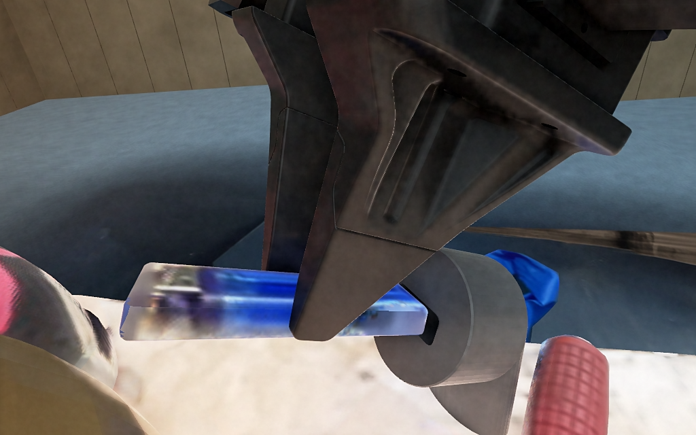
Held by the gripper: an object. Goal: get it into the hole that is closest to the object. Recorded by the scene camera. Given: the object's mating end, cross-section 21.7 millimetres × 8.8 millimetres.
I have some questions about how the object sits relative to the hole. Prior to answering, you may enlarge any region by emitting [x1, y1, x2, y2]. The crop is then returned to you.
[190, 115, 510, 435]
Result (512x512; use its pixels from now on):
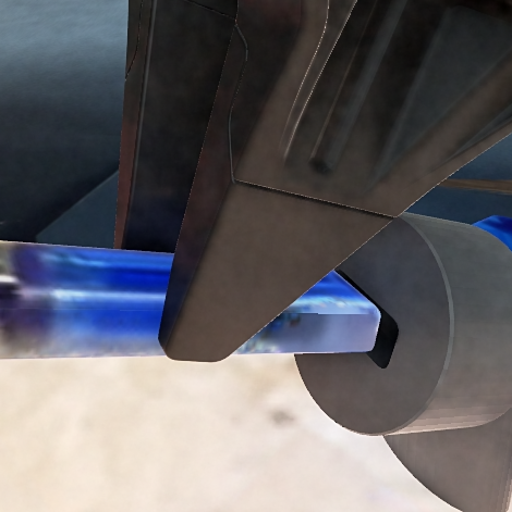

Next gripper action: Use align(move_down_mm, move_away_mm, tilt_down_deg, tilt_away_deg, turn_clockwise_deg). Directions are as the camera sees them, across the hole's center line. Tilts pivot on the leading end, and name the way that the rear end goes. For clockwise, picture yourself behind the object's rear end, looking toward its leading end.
align(2.0, -0.2, -1, -5, 4)

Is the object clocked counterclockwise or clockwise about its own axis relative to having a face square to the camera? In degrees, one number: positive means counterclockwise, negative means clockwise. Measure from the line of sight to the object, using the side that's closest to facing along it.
-29

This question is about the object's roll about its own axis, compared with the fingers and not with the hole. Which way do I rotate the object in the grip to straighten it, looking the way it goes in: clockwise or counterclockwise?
clockwise
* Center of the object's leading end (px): [351, 305]
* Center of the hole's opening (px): [359, 316]
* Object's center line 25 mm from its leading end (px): [245, 302]
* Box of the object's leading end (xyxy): [322, 267, 385, 348]
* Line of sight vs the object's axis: 50 deg
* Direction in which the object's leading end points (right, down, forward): [0.85, 0.13, 0.51]
